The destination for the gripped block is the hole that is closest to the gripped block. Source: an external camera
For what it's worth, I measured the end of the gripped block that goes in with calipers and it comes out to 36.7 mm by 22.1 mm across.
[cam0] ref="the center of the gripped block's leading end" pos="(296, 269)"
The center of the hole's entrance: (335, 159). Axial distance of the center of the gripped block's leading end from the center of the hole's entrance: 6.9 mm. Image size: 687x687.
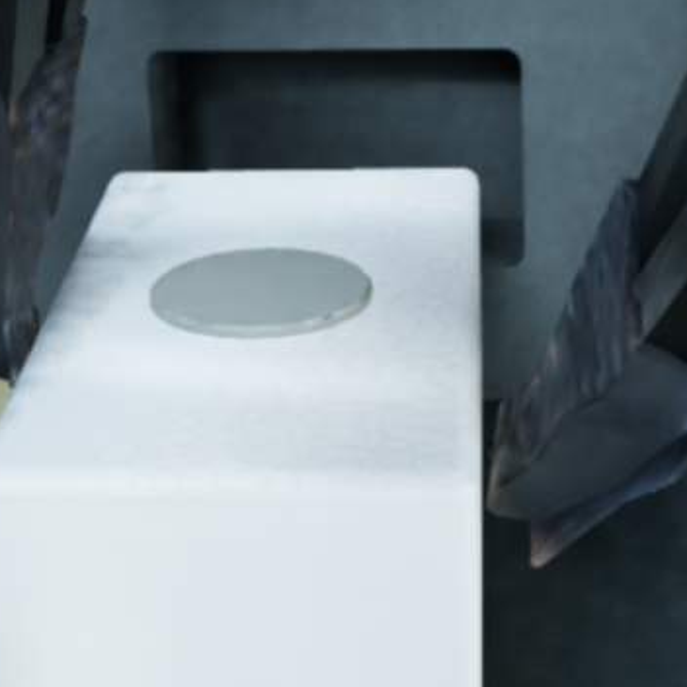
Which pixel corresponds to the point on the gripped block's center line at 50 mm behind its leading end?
(250, 490)

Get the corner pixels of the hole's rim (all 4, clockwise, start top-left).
(144, 51), (520, 48), (525, 267), (161, 262)

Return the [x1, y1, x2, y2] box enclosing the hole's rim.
[144, 48, 525, 267]

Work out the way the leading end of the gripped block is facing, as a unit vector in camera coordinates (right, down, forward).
[0.12, -0.33, 0.94]

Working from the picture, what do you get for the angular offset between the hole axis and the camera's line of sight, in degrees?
21.6 degrees

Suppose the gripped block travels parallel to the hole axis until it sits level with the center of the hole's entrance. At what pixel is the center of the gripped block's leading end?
(307, 244)

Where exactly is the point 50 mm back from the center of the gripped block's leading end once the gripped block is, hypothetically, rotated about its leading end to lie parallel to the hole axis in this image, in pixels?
(201, 506)

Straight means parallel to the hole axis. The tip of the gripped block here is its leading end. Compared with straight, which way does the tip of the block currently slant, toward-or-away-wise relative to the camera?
Away from the camera

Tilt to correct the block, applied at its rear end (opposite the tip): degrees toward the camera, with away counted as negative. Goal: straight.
-3.5°

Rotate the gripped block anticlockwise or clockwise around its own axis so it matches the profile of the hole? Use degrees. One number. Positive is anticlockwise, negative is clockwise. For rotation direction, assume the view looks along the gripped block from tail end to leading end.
0.6

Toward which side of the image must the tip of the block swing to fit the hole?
Right

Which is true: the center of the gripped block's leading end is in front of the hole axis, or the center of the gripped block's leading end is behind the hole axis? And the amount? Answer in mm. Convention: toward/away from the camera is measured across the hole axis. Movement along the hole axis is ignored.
behind, 9.9 mm

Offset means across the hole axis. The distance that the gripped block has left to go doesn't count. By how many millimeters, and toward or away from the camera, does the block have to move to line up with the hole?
9.9 mm toward the camera.

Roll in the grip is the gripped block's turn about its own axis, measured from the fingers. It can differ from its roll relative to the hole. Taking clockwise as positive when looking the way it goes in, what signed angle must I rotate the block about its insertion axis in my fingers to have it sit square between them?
18.4°

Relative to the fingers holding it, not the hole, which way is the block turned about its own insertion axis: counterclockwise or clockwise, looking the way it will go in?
Counterclockwise
